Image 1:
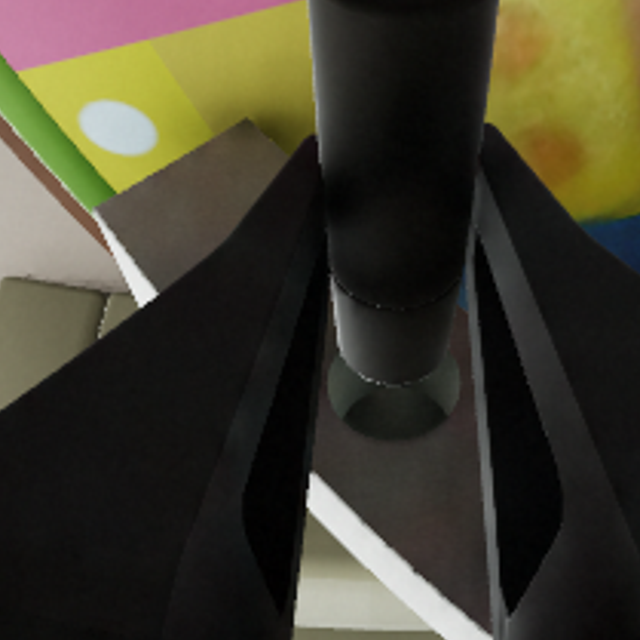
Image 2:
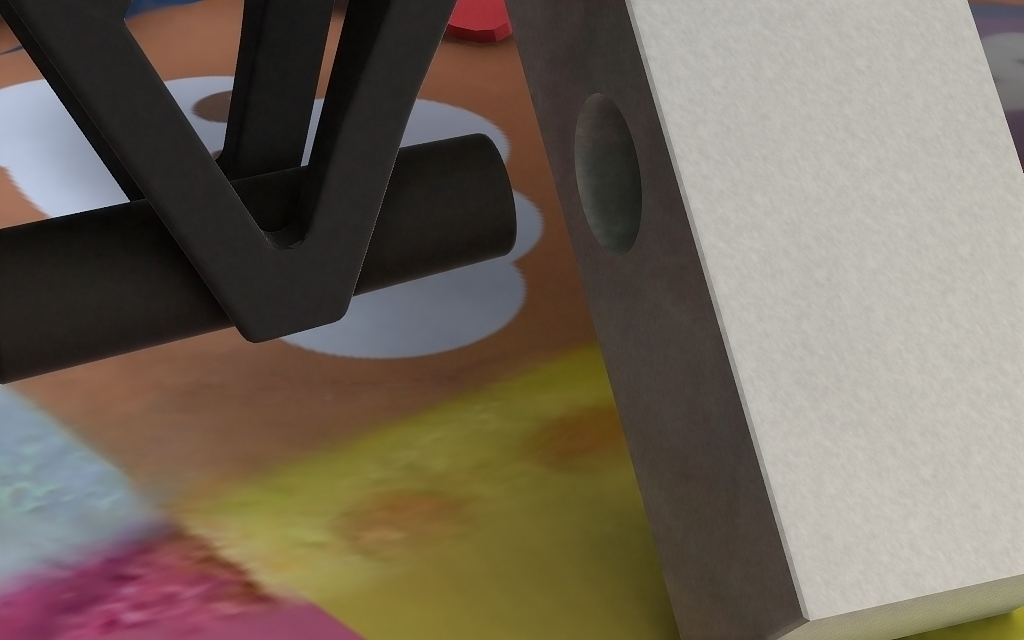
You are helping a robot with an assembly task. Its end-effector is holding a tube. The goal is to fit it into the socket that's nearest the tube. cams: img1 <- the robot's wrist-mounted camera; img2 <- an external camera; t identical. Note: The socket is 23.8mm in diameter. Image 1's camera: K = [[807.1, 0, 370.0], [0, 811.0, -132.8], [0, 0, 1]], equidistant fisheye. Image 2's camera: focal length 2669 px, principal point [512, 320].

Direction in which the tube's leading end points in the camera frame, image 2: [0.93, -0.23, 0.28]
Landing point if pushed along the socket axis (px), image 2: [606, 176]
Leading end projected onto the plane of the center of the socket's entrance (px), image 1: [395, 380]
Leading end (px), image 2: [496, 193]
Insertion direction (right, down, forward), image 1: [0.03, 0.86, 0.51]
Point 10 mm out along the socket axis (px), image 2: [543, 184]
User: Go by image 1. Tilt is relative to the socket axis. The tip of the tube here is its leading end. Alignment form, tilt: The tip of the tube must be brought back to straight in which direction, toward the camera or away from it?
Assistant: The tip must be brought back 5° away from the camera.
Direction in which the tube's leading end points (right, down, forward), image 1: [0.00, 0.90, 0.43]
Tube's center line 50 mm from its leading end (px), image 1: [400, 126]
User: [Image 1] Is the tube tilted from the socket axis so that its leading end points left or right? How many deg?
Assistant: Left, 2 degrees
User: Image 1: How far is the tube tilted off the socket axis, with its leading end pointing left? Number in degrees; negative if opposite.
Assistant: +2
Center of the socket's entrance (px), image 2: [607, 175]
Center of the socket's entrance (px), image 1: [393, 381]
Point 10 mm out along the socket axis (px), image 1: [393, 360]
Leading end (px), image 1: [393, 340]
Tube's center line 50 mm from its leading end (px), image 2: [156, 271]
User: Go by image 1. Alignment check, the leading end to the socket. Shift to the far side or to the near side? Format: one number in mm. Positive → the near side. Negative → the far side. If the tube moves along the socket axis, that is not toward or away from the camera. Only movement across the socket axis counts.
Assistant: +0.3
